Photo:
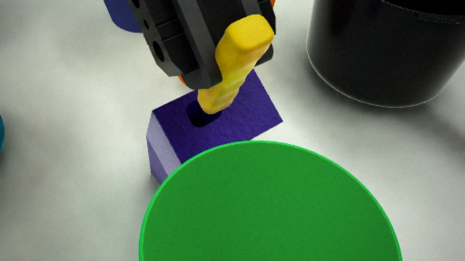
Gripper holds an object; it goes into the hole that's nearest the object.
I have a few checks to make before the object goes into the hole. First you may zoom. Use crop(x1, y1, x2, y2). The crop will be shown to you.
crop(140, 30, 270, 160)
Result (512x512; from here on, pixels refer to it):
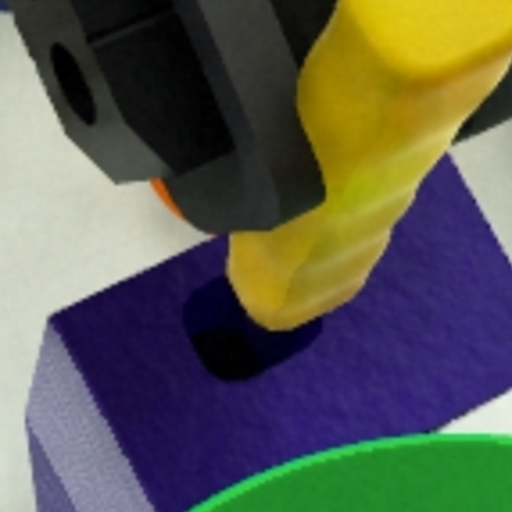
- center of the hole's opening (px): (252, 317)
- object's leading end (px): (292, 277)
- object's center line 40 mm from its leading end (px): (397, 79)
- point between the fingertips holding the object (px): (318, 83)
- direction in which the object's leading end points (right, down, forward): [-0.23, 0.28, 0.93]
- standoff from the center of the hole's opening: 13.3 mm
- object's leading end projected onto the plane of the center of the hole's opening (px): (266, 312)

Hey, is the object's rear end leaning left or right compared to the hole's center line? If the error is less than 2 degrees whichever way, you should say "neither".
neither

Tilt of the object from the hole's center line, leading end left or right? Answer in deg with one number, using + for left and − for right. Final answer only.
-1

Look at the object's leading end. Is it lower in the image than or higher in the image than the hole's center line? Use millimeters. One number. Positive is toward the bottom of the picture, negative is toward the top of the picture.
-0.7

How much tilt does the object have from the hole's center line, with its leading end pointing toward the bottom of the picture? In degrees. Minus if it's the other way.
+5

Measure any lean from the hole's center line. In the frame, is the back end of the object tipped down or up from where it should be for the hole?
up
